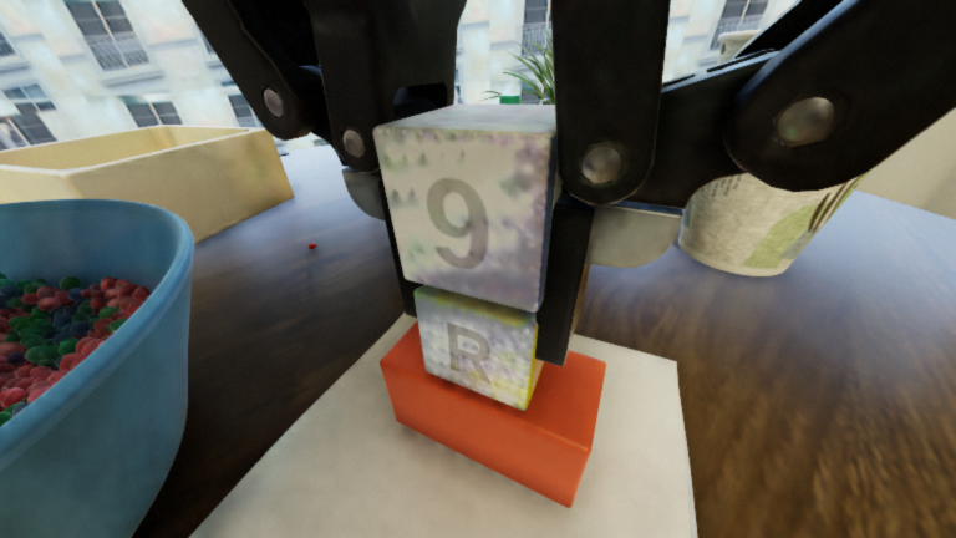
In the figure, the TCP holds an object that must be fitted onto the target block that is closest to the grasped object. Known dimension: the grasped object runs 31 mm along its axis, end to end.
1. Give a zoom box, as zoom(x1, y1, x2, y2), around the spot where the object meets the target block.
zoom(220, 40, 630, 450)
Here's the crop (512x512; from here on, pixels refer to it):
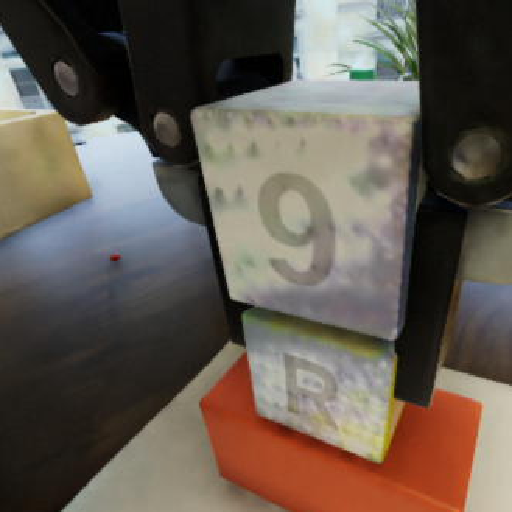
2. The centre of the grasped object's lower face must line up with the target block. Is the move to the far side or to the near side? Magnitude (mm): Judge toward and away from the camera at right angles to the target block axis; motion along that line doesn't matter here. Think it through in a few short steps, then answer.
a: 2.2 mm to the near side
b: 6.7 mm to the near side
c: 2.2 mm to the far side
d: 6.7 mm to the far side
Lower end at [341, 275], target block at [343, 290]
Gap along the axis ≈ 4.9 mm
Pushed straight on, it lands at [341, 296]
Its miss has a component of 6.5 px to the near side
Scale that way ≈ 2.94 px/mm
Offset = 6.5 / 2.94 = 2.2 mm
Answer: c
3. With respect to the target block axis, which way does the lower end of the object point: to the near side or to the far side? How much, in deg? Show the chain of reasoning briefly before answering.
If it were straight, the object would be seen about 58° from end-on
It's seen about 58° from end-on
Its top leans 58 - 58 = 0°
Answer: 0°
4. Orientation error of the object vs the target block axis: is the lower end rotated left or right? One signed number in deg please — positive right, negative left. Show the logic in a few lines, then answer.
Lower end at [341, 275]
30 mm back along its center line: [338, 98]
If it were straight, that would be at [341, 98]
The difference has a component of 3.6 px left
At about 6.99 px/mm, that's 3.6 / 6.99 = 0.5 mm
Its top leans asin(0.5 / 30) = 1° that way, so its lower end points right
Answer: 1
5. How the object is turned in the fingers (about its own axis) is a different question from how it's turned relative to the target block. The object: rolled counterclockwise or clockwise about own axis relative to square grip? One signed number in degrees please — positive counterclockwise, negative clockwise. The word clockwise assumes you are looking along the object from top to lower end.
0
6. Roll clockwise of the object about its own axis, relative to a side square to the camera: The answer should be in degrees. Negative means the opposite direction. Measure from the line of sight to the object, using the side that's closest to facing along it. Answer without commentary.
23
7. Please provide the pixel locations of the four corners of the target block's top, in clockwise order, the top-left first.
[237, 313], [310, 244], [435, 269], [394, 360]
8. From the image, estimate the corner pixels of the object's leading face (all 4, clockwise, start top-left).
[227, 301], [306, 230], [438, 252], [395, 346]
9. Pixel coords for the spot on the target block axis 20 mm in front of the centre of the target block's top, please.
[344, 192]
